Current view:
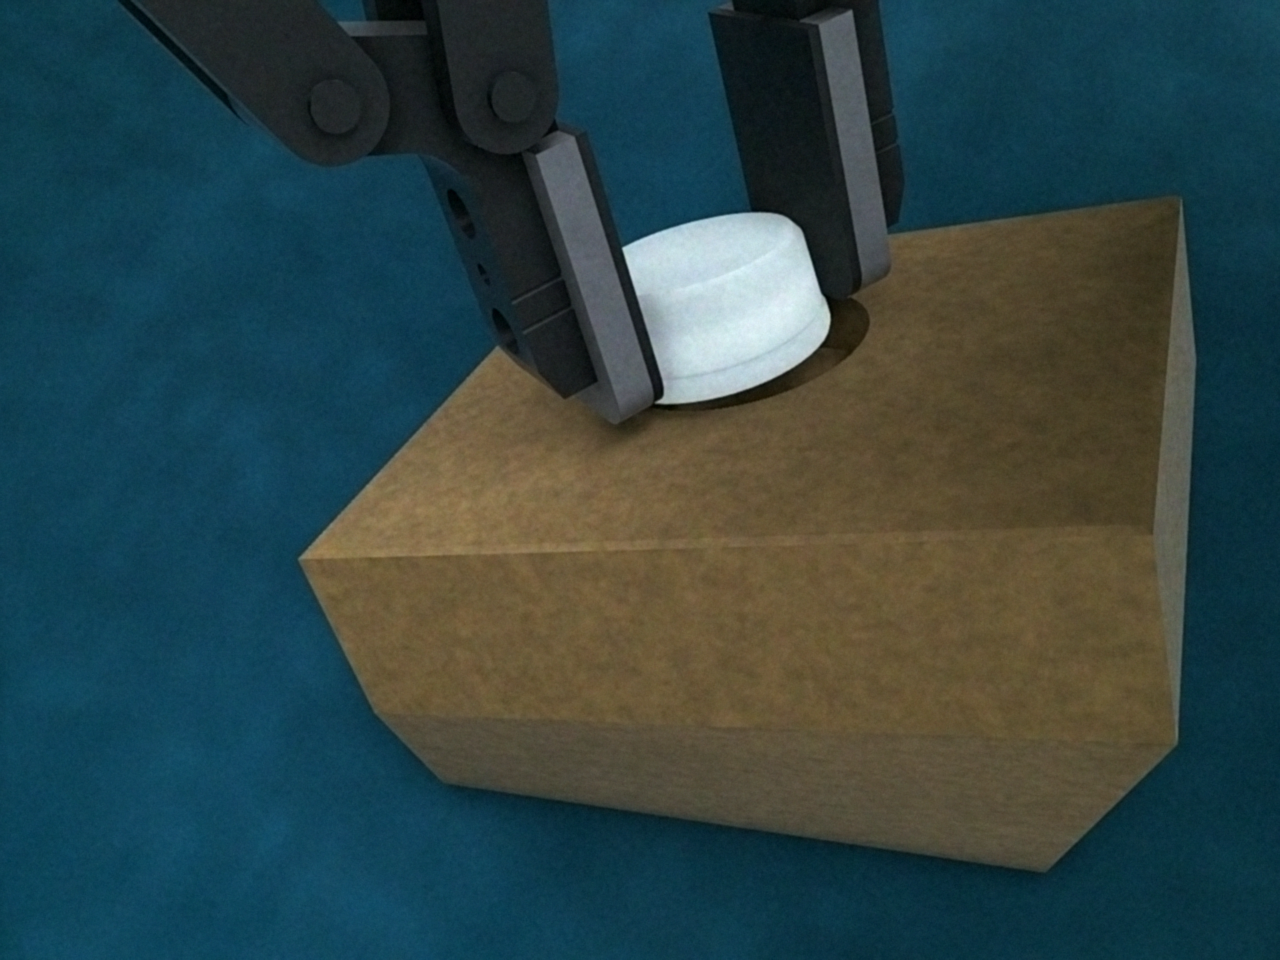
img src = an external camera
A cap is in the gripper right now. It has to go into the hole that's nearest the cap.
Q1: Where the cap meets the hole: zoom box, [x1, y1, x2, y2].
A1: [520, 70, 1020, 570]
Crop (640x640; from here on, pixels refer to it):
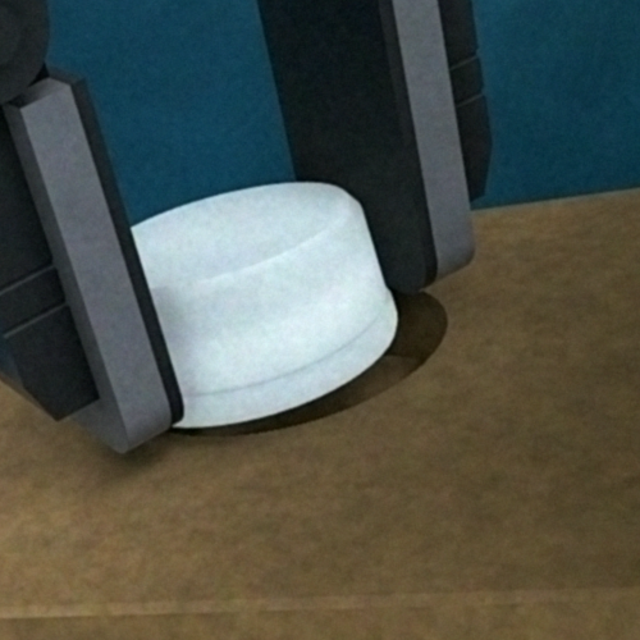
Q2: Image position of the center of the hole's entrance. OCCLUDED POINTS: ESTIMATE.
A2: (286, 354)
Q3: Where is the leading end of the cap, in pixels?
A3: (259, 360)
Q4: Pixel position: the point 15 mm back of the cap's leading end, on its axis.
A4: (219, 233)
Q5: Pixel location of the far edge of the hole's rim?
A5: (268, 296)
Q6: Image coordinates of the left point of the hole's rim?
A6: (130, 399)
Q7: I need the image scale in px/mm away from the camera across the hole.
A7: 3.7
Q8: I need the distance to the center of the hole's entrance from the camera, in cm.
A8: 18.4 cm
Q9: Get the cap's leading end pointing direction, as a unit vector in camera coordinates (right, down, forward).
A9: [0.30, 0.83, 0.47]
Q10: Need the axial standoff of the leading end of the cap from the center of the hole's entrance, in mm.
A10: 1.5 mm
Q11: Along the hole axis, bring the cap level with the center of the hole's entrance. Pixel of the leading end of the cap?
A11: (262, 373)
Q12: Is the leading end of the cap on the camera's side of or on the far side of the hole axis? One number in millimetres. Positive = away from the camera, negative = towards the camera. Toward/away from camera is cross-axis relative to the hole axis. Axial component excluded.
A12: -3.1
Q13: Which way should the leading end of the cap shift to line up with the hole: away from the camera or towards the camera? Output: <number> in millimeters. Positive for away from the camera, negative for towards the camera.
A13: 3.1
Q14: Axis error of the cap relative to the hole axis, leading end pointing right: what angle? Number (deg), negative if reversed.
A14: 1
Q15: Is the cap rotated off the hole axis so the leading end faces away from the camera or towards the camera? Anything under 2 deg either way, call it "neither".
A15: neither
